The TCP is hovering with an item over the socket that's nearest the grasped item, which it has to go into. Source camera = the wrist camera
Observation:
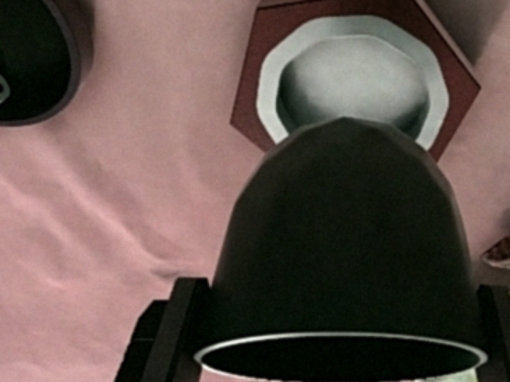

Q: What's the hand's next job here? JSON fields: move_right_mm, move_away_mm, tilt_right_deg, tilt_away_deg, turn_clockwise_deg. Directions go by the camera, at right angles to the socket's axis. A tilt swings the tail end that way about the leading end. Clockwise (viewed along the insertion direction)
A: {"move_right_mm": 0.0, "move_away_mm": -1.3, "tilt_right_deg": 0, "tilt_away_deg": -19, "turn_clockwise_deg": 0}
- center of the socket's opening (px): x=353, y=107
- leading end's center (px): x=351, y=155
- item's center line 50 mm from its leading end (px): x=346, y=296
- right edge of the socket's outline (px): x=429, y=110
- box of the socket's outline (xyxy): [275, 34, 429, 166]
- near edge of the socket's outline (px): x=356, y=33
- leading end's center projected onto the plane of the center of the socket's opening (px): x=353, y=109
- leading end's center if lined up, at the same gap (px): x=351, y=152
